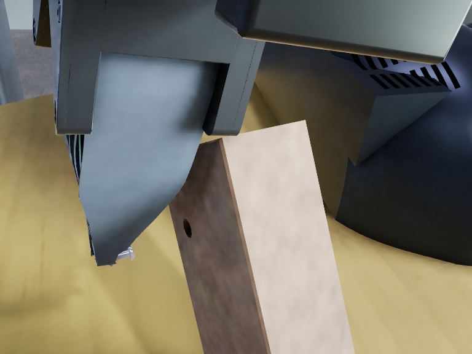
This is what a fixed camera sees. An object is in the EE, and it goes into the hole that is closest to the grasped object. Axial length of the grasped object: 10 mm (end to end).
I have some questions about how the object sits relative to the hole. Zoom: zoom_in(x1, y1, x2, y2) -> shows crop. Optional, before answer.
zoom_in(90, 170, 210, 290)
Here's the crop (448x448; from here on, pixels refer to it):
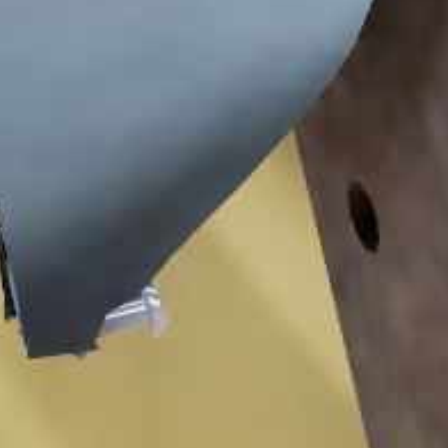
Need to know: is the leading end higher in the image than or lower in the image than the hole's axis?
lower
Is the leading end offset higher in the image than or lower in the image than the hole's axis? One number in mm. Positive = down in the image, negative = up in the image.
1.7
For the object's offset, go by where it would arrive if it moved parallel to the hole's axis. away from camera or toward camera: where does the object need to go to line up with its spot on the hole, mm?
toward camera, 10.3 mm
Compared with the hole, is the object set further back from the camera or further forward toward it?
Further back
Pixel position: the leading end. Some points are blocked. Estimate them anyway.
(164, 301)
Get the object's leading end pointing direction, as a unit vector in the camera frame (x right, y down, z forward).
[0.86, -0.21, 0.46]
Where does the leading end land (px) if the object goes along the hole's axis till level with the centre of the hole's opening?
(332, 247)
